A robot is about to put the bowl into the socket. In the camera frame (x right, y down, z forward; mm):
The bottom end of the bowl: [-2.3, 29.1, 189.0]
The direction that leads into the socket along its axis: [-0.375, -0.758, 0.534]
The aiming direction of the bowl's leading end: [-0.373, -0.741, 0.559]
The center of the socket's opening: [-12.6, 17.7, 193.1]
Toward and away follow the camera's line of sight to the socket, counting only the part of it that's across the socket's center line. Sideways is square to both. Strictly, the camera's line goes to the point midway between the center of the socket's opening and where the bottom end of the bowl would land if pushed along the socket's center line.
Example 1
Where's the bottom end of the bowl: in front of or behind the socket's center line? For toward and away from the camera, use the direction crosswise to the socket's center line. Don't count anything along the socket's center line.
Behind
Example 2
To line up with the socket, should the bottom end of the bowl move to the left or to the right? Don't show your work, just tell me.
Left
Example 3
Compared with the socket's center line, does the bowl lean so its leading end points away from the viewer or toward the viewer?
Away
